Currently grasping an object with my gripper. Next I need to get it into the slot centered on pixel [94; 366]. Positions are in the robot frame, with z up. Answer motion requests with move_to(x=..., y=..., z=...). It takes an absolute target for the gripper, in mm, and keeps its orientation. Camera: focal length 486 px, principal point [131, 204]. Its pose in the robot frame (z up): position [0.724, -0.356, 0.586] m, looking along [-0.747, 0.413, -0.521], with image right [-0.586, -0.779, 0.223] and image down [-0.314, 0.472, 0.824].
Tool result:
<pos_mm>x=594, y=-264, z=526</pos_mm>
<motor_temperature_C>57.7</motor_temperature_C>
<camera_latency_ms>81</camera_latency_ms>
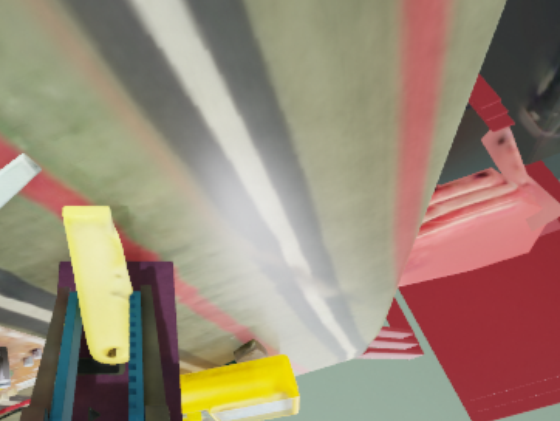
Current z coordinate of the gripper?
526
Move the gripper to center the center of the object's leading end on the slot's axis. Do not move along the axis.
move_to(x=599, y=-257, z=525)
